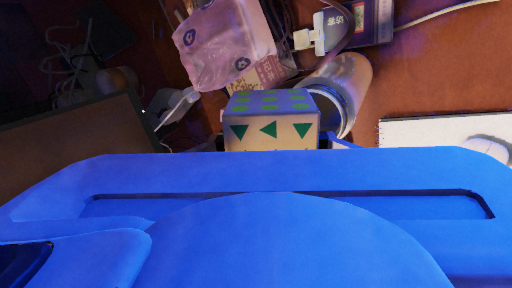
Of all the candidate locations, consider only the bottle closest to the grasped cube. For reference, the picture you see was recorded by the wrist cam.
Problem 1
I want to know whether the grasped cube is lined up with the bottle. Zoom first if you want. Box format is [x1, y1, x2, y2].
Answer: [150, 50, 370, 270]
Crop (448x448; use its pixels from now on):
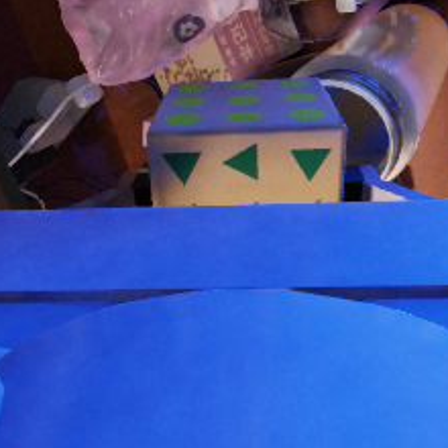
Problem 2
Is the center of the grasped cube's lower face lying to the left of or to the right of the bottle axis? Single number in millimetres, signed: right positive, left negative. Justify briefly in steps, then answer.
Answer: Leading end at [245, 149], bottle at [327, 144]
Gap along the axis ≈ 22.1 mm
Pushed straight on, it lands at [266, 131]
Its miss has a component of 62.7 px left
Scale that way ≈ 2.25 px/mm
Offset = 62.7 / 2.25 = 27.9 mm
=> -27.9
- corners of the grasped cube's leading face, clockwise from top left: [169, 82], [319, 76], [314, 209], [182, 213]
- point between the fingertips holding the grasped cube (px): [246, 186]
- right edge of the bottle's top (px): [395, 157]
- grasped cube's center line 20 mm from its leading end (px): [246, 169]
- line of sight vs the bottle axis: 27 deg
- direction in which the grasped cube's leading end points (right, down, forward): [0.05, -0.44, 0.90]
